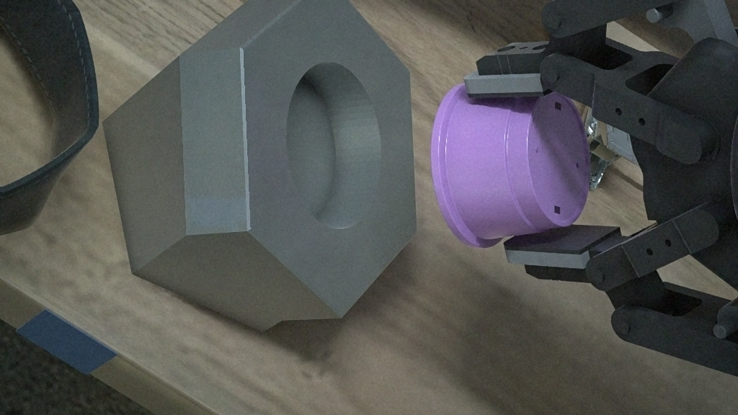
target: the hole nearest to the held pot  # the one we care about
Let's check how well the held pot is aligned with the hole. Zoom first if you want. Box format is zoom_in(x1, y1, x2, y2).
zoom_in(170, 0, 550, 380)
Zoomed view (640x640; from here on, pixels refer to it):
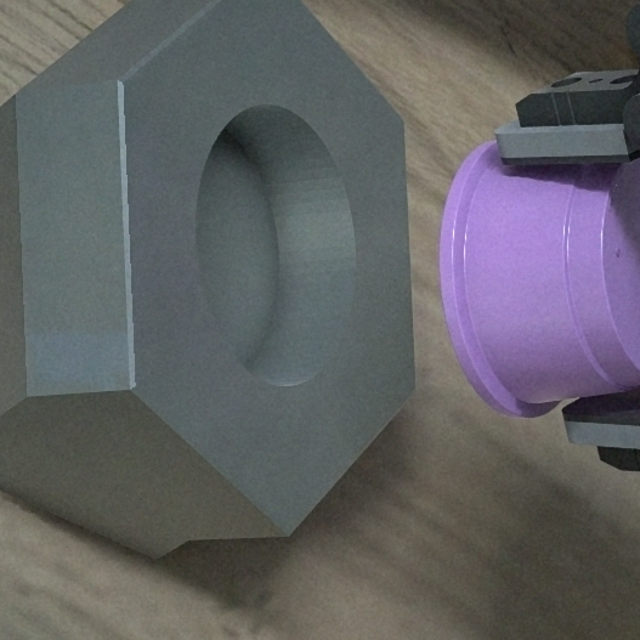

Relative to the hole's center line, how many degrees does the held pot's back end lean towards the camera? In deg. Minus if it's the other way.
-1.1

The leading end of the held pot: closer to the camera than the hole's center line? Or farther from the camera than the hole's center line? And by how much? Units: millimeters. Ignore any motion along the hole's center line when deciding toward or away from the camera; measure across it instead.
Farther, 11.8 mm

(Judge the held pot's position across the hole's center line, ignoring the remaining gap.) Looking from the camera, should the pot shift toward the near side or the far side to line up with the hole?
Near side

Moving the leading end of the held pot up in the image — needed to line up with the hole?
Yes
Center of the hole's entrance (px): x=278, y=245
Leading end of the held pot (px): x=509, y=279
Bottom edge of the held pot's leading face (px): x=523, y=418
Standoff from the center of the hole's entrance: 48.9 mm
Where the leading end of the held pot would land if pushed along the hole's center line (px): x=314, y=296
